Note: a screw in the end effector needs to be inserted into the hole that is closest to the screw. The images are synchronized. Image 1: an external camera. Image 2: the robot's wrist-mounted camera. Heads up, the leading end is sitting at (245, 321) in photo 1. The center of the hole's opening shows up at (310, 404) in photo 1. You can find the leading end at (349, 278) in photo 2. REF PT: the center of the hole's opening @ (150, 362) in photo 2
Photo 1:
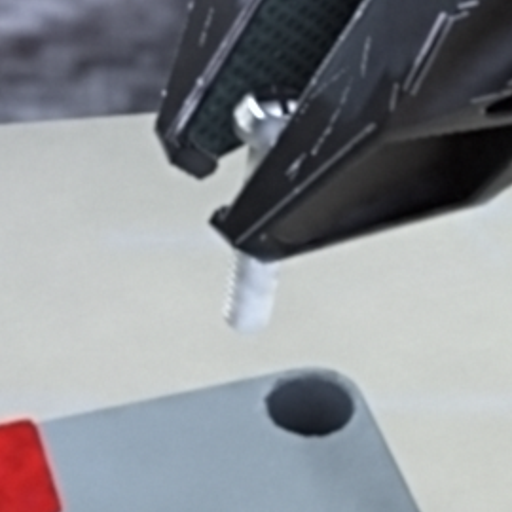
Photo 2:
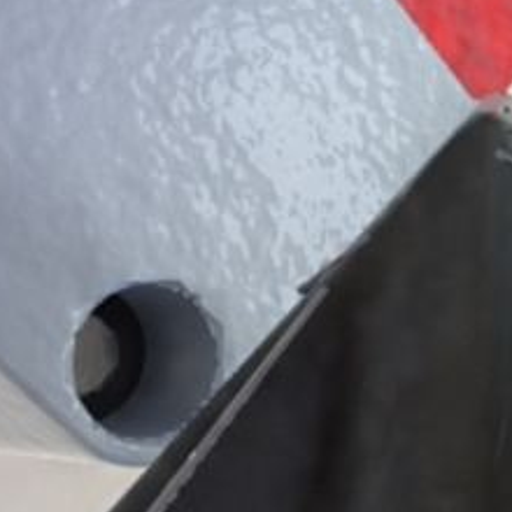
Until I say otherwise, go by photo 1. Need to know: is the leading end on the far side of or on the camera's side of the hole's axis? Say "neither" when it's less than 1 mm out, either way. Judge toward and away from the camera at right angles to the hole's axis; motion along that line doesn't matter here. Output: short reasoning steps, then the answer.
Photo 1: leading end at (245, 321), hole at (310, 404)
Photo 2: leading end at (349, 278), hole at (150, 362)
Let g be the gap along the axis, d the offset away from photo 1's camera, and s the offset to the right in photo 1
s ≈ -5.9 mm
In photo 1 it looks 7.1 mm out along the axis: 0.71 g + 0.7 d + 0.01 s = 7.1
In photo 2 it looks -5.0 mm across the axis (down is positive): 0.81 d + 0.59 s = -5.0
Solving: g = 11.9 mm, d = -1.9 mm
So: Camera's side
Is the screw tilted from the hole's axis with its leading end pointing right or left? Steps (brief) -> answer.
Leading end at (245, 321)
20 mm back along its center line: (274, 137)
If it were straight, that would be at (242, 138)
The difference has a component of 32.3 px right
At about 12.43 px/mm, that's 32.3 / 12.43 = 2.6 mm
Its tail end leans asin(2.6 / 20) = 7° that way, so its leading end points left
So: Left
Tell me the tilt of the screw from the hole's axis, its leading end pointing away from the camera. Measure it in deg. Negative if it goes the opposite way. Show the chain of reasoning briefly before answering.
Leading end at (245, 321)
20 mm back along its center line: (274, 137)
If it were straight, that would be at (242, 138)
The difference has a component of 2.5 px away from the camera
At about 7.68 px/mm, that's 2.5 / 7.68 = 0.3 mm
Its tail end leans asin(0.3 / 20) = 1° that way, so its leading end points towards the camera
So: -1
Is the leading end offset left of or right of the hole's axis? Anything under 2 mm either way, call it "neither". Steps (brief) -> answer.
Leading end at (245, 321), hole at (310, 404)
Gap along the axis ≈ 12.1 mm
Pushed straight in, it lands at (246, 418)
Its miss has a component of 64.1 px left
Scale that way ≈ 10.92 px/mm
Offset = 64.1 / 10.92 = 5.9 mm
So: Left
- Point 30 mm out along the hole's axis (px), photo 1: (315, 144)
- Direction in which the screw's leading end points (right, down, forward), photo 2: [-0.57, -0.07, 0.82]
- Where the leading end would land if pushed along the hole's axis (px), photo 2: (225, 275)
